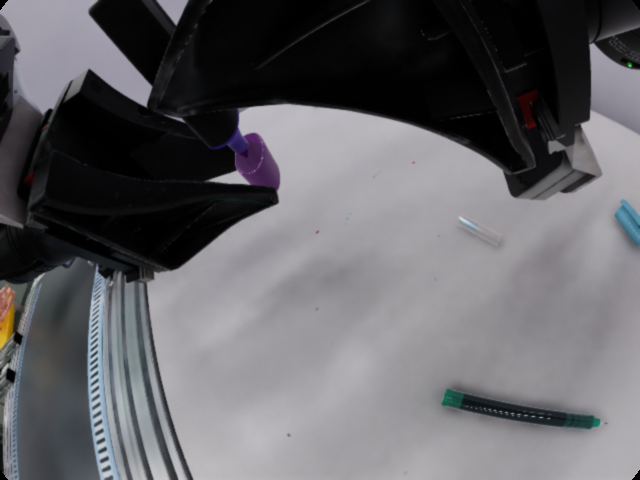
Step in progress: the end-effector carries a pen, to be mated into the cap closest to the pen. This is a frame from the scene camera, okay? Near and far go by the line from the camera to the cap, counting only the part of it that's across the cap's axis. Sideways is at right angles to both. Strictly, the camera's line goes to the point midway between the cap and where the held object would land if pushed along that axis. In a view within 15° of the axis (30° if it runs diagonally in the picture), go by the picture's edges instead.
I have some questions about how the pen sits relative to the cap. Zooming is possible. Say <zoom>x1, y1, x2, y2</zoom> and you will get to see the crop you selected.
<zoom>190, 100, 290, 200</zoom>
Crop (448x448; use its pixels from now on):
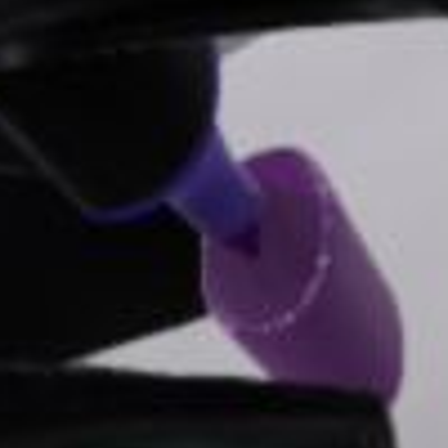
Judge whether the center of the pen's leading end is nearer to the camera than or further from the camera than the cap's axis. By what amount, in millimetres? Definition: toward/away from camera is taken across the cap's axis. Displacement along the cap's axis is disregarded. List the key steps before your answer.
Leading end at (255, 243), cap at (264, 235)
Gap along the axis ≈ 2.9 mm
Pushed straight in, it lands at (265, 256)
Its miss has a component of 17.8 px nearer to the camera
Scale that way ≈ 6.26 px/mm
Offset = 17.8 / 6.26 = 2.8 mm
So: 2.8 mm nearer
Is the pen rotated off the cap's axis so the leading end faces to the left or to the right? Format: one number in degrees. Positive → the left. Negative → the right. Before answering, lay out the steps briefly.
Leading end at (255, 243)
30 mm back along its center line: (123, 83)
If it were straight, that would be at (134, 79)
The difference has a component of 11.3 px to the left
At about 10.62 px/mm, that's 11.3 / 10.62 = 1.1 mm
Its rear end leans asin(1.1 / 30) = 2° that way, so its leading end points to the right
So: -2
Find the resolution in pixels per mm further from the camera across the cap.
6.2
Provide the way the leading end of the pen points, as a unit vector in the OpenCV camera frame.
[0.21, 0.26, 0.94]
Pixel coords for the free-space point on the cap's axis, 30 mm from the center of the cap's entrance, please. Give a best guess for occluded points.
(148, 75)
